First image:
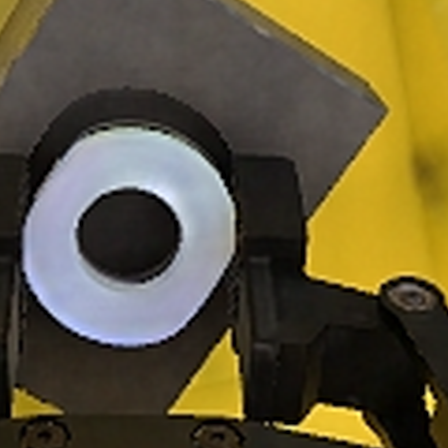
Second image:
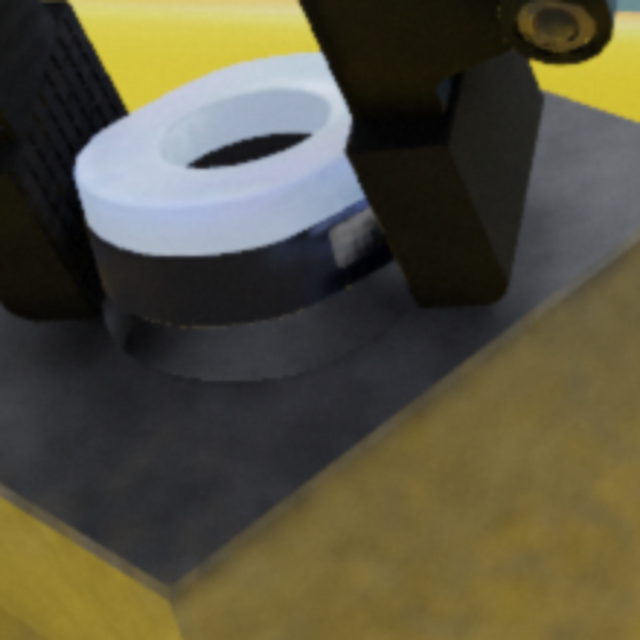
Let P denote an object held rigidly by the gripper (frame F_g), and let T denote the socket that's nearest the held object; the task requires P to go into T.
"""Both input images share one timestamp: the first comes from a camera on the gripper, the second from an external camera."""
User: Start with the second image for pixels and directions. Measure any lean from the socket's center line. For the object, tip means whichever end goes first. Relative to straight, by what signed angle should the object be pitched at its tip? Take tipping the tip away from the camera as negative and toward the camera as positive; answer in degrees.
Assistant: -8°
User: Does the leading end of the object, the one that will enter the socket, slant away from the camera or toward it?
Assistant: toward
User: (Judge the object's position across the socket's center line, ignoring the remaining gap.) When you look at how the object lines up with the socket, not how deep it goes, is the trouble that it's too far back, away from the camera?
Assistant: No
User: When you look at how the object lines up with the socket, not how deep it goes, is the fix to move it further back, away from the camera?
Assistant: Yes
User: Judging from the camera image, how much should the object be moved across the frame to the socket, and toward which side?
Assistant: 0.7 mm toward the right
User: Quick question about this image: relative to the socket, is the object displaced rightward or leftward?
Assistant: It's displaced leftward.
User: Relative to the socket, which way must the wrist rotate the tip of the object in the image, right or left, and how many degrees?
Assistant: Right, 2 degrees
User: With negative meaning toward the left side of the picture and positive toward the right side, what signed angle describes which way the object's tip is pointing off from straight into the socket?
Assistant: -2°
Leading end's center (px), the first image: (128, 223)
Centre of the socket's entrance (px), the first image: (125, 199)
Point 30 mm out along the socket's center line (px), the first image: (134, 289)
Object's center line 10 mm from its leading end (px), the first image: (129, 241)
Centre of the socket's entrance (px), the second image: (286, 261)
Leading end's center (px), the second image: (271, 241)
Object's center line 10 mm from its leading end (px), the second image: (243, 126)
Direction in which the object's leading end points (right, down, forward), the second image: [0.26, 0.85, 0.47]
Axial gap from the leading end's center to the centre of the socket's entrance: 3.5 mm
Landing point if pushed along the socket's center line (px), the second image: (282, 276)
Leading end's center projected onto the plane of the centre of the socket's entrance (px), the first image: (127, 214)
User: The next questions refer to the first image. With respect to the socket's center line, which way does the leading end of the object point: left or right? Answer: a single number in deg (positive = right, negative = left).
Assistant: 1
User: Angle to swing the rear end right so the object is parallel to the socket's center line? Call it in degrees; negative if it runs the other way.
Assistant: 1
